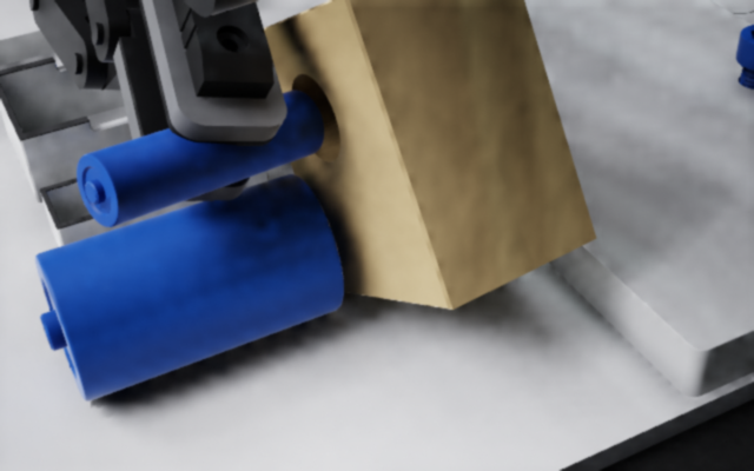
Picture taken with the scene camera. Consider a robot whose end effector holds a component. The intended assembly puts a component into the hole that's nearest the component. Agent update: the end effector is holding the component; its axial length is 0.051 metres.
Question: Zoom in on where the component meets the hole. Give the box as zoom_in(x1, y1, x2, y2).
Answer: zoom_in(10, 0, 360, 350)
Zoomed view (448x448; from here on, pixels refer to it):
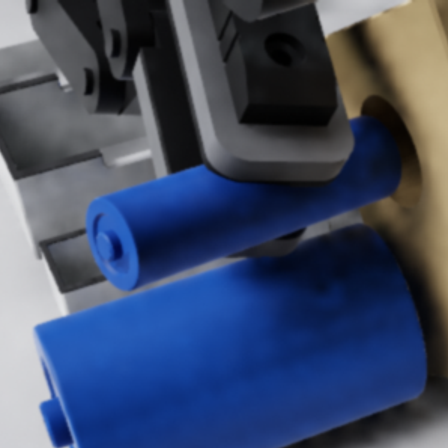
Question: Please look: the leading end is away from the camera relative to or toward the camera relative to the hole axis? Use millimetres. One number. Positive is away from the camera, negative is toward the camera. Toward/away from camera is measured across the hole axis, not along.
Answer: -0.3
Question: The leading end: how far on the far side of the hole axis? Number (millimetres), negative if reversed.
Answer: -0.3
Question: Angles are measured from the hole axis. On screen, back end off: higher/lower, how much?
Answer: Higher, 1.6°
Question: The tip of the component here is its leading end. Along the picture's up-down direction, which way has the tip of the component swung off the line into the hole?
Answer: Downward
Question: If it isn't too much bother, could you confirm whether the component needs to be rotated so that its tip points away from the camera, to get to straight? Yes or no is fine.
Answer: No
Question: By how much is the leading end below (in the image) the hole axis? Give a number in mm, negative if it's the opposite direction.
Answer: -0.2
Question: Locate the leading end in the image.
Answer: [376, 156]
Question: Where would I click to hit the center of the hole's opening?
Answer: [390, 152]
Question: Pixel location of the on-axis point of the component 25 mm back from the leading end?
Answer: [252, 197]
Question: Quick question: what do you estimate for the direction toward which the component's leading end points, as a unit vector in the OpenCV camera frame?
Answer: [0.72, -0.32, 0.62]
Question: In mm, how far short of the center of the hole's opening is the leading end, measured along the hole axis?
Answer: 2.8 mm
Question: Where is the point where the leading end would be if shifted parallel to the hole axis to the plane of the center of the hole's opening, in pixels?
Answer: [390, 150]
